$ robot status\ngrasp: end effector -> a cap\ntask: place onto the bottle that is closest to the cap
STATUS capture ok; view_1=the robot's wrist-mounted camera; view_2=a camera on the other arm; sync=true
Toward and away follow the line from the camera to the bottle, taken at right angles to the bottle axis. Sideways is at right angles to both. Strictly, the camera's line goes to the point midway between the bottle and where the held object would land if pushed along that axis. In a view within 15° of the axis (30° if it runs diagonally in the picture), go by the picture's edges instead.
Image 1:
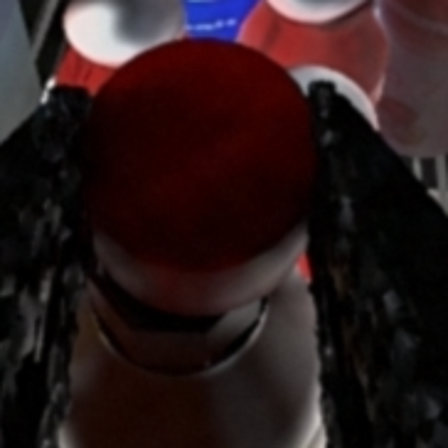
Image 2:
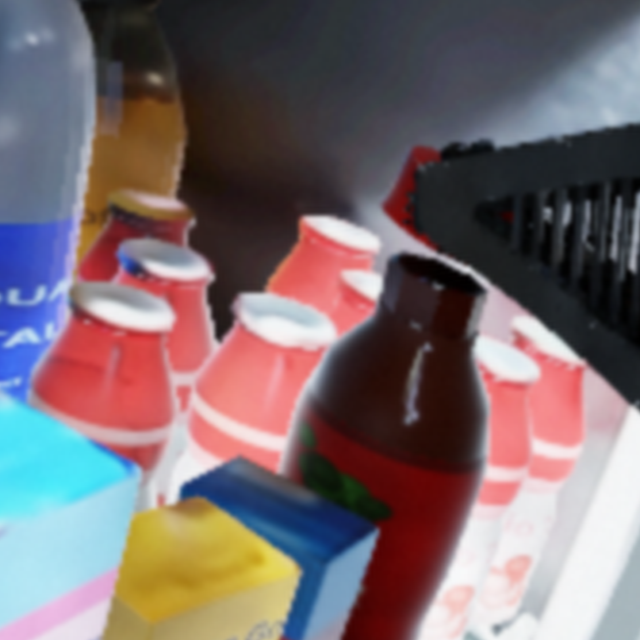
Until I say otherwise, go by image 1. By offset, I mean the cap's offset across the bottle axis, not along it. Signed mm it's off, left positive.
-3.9 mm
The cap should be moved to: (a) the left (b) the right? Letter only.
a
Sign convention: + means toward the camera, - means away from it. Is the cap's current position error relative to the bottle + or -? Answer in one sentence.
The error is -.
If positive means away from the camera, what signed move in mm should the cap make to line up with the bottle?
-2.8 mm
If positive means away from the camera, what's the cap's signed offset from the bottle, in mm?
+2.8 mm
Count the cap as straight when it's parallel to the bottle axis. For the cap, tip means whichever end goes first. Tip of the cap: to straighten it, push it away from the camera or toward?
Toward
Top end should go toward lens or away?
away
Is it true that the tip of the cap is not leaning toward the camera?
Yes
